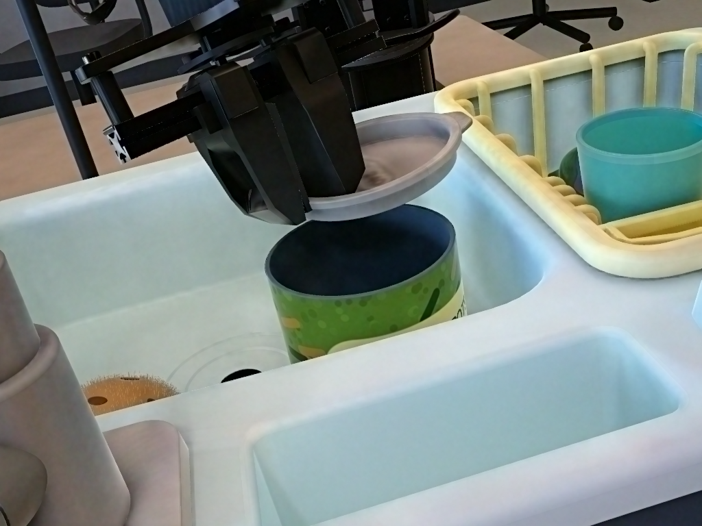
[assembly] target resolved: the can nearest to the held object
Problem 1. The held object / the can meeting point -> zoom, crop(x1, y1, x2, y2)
crop(180, 60, 600, 480)
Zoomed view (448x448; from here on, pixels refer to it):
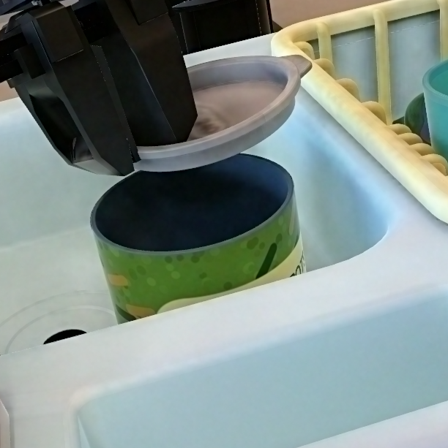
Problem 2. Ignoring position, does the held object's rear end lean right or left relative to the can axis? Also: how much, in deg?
Left, 7°
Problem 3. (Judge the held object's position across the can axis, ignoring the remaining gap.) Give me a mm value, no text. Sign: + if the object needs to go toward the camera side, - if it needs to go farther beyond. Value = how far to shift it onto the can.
23.9
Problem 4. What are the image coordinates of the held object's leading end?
x=206, y=125
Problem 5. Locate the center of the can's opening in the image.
x=190, y=198
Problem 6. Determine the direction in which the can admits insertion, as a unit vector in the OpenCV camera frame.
[0.18, 0.86, 0.48]
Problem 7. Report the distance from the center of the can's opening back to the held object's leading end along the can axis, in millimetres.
12.6 mm
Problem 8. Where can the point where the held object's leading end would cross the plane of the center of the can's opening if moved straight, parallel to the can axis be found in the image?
x=213, y=159
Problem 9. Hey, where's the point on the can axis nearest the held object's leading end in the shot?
x=183, y=161
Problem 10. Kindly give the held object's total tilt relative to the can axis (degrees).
7°
